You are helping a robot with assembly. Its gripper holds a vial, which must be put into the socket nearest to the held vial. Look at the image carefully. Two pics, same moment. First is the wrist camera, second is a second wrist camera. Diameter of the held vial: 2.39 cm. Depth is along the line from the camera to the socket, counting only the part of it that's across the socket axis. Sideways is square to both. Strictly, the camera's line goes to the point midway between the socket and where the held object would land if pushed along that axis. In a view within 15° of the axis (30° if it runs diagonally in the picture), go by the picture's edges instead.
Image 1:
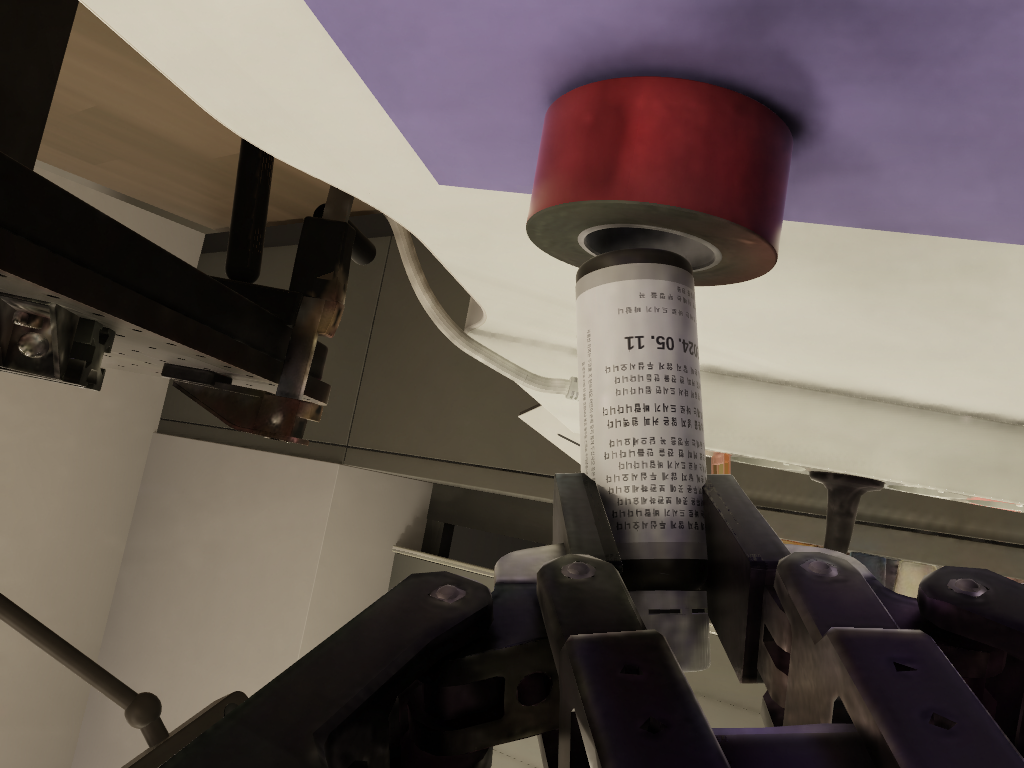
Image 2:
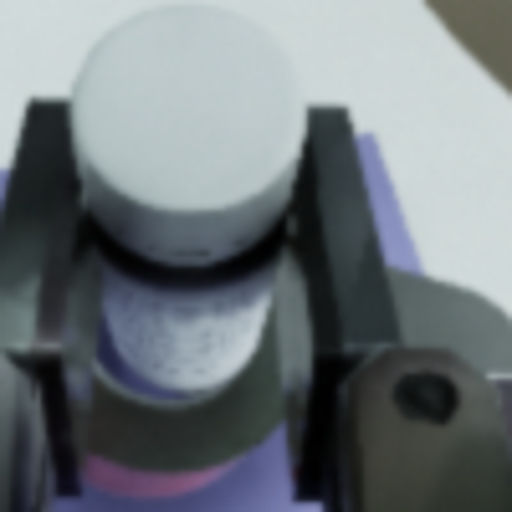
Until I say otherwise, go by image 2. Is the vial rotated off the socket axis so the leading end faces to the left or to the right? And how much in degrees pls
6.8° right
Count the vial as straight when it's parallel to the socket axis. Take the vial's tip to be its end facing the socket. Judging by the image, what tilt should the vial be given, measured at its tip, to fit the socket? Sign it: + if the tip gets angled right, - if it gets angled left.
-6.8°
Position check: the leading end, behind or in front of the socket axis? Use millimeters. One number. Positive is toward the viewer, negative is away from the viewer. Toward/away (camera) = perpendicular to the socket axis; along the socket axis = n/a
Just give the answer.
0.5
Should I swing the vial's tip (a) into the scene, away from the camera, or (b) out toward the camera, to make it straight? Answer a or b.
b
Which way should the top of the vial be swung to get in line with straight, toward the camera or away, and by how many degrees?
Away from the camera, 10.6°
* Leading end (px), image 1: (633, 267)
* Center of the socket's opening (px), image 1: (648, 250)
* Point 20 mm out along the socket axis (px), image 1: (633, 343)
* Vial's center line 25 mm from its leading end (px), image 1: (638, 386)
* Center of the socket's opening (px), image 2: (164, 321)
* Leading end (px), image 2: (185, 322)
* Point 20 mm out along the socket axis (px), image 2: (187, 274)
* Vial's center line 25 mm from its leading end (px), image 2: (186, 278)
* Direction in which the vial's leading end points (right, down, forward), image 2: [-0.05, 0.45, 0.89]
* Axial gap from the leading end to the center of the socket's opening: 4.8 mm
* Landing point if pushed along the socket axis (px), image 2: (180, 332)
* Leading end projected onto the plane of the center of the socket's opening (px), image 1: (637, 245)
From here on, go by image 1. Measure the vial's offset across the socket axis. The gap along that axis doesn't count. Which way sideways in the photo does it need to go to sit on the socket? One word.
right
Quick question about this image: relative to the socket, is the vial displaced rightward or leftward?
It's displaced leftward.
